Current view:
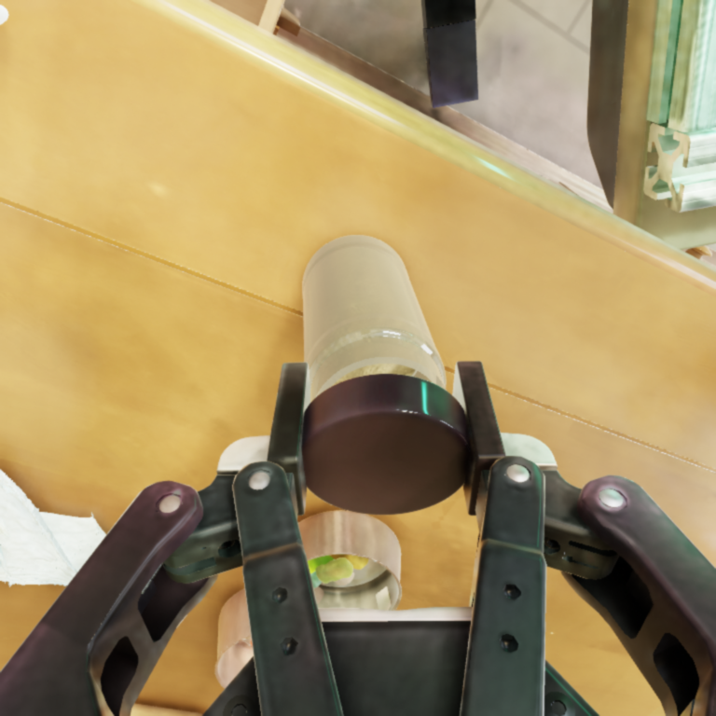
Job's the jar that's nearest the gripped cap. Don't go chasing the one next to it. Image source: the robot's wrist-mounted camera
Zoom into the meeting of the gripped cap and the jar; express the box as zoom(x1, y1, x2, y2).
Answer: zoom(320, 330, 550, 560)
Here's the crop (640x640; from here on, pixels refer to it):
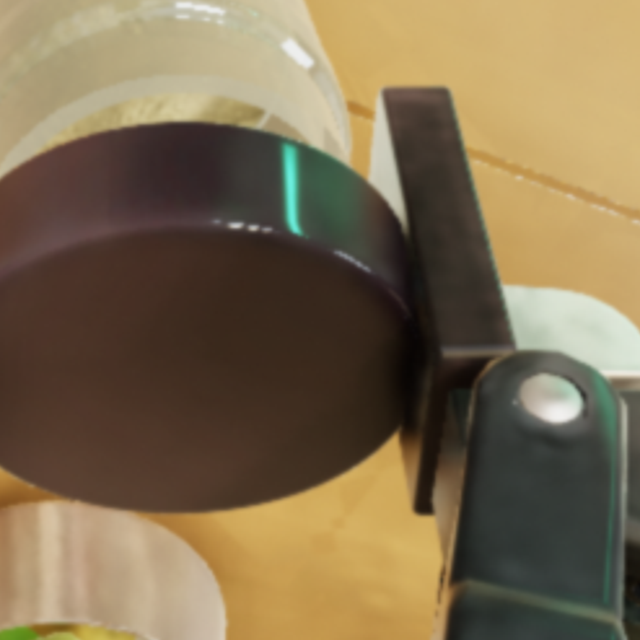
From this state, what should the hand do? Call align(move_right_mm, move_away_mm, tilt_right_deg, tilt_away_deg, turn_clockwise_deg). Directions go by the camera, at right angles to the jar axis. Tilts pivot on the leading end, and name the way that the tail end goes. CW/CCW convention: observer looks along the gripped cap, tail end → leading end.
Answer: align(0.1, 0.2, 7, -10, 0)
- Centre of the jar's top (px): (170, 238)
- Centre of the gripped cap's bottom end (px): (177, 282)
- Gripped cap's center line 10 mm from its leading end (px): (180, 368)
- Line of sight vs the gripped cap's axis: 51°
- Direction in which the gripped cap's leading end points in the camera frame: [0.00, -0.69, 0.72]
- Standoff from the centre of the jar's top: 6.9 mm
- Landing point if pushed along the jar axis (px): (168, 237)
